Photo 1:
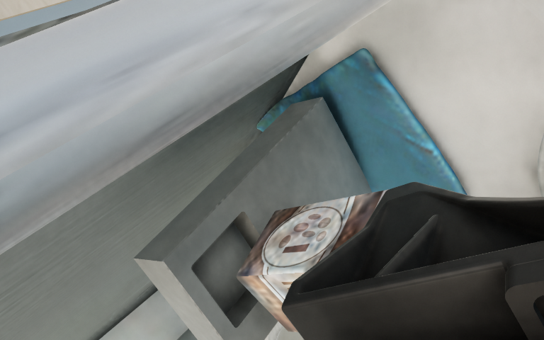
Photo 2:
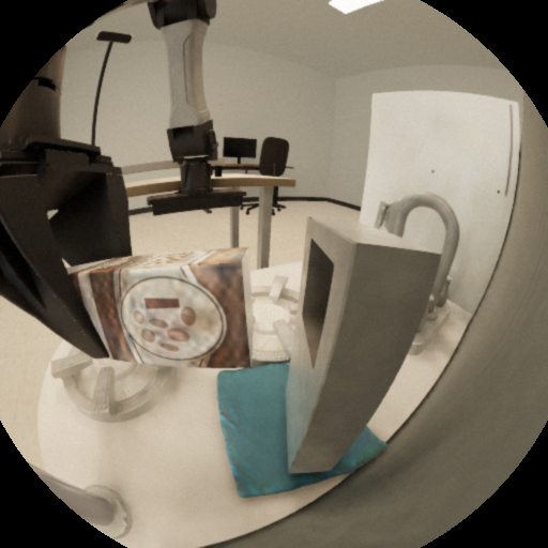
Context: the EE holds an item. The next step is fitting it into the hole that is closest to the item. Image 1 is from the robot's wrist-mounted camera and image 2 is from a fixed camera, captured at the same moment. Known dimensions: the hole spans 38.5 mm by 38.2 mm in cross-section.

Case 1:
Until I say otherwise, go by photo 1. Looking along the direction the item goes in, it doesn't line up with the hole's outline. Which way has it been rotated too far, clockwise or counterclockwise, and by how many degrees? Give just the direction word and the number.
counterclockwise 7

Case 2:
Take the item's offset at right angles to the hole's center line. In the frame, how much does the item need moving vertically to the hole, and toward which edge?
1.4 mm, toward the bottom edge

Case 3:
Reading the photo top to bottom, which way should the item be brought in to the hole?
Toward the bottom

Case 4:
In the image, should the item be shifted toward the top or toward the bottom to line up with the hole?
Toward the bottom

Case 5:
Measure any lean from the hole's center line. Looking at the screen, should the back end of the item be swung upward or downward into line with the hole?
downward

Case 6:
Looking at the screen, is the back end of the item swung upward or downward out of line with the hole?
upward

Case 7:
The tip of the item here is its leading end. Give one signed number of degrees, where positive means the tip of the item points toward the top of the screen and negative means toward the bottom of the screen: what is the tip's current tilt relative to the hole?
-7

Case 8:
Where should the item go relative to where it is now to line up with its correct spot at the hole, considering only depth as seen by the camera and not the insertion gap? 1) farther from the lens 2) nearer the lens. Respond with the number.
2

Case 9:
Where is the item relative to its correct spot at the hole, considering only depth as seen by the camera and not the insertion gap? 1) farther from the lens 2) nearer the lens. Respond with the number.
1
